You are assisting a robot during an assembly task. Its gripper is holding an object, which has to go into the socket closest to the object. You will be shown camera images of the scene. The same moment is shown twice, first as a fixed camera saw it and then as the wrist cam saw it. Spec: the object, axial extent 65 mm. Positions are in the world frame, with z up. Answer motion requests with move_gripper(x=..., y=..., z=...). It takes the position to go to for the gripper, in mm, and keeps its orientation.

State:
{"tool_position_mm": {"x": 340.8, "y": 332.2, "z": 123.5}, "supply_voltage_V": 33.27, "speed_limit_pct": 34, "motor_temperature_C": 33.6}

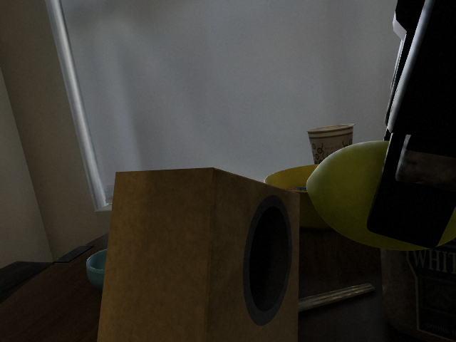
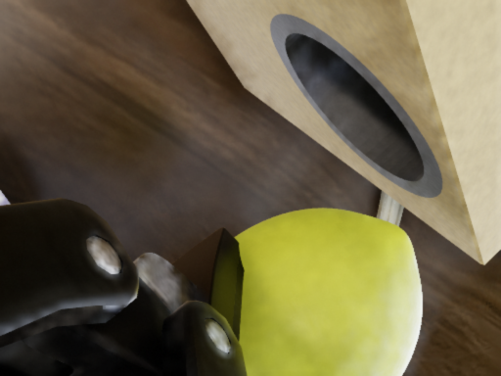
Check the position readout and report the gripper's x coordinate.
340.8 mm
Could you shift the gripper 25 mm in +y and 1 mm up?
move_gripper(x=340.8, y=357.2, z=124.5)
